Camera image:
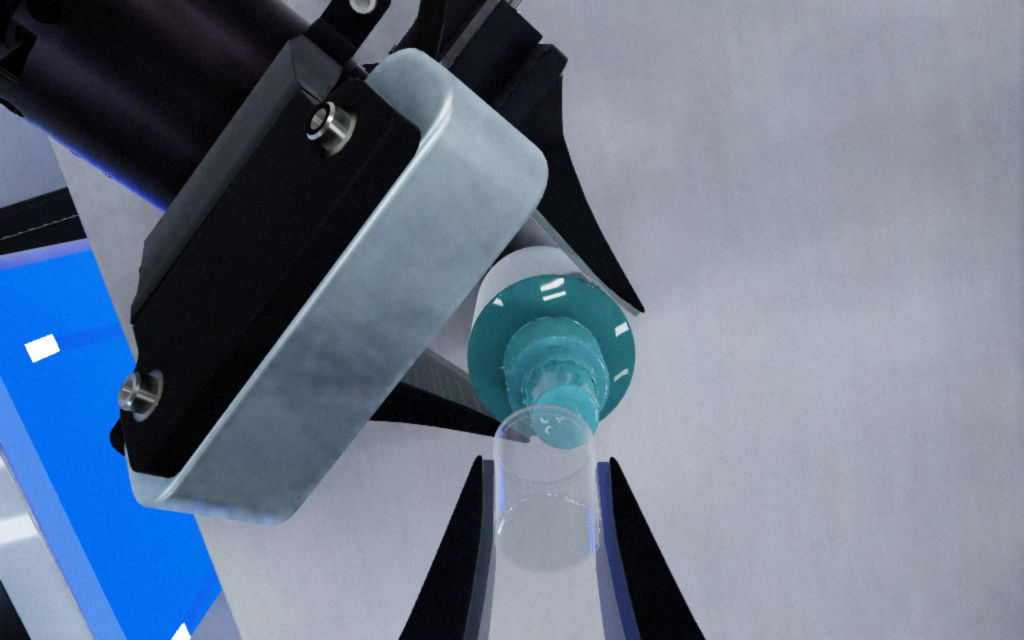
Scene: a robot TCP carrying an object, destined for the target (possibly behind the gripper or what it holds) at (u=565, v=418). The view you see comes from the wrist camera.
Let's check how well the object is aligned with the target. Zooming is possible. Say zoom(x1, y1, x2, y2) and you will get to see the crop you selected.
zoom(410, 360, 670, 620)
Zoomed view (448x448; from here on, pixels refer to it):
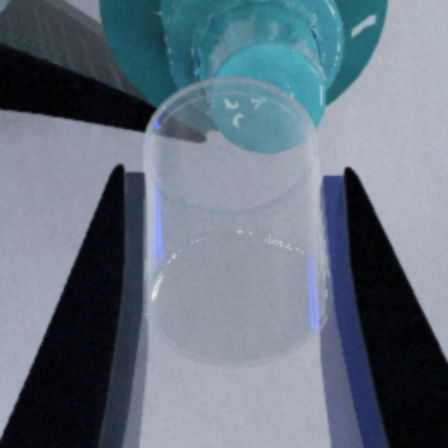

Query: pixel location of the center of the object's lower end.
[230, 147]

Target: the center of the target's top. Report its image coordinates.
[268, 100]

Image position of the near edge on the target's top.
[259, 43]

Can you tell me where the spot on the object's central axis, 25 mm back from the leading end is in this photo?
[237, 304]

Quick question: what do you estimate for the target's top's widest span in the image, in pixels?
118 px

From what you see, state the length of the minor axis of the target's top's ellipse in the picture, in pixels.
111 px

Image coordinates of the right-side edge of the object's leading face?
[316, 137]

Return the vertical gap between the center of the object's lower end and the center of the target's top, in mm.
6.3 mm

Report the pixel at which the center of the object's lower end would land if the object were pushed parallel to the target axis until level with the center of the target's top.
[228, 127]

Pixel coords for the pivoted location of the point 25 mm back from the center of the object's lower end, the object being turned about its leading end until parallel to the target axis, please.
[241, 246]

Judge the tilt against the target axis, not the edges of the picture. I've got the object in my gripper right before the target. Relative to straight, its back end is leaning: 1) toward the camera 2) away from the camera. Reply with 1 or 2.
2

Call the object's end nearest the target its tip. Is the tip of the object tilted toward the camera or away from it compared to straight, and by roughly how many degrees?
Toward the camera, 15.6°

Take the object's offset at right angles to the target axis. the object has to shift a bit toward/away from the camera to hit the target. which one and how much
toward, 2.7 mm

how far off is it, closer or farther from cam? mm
farther, 2.7 mm

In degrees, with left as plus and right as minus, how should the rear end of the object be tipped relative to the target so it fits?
-3.0°

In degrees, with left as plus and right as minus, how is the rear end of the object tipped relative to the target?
+3.0°
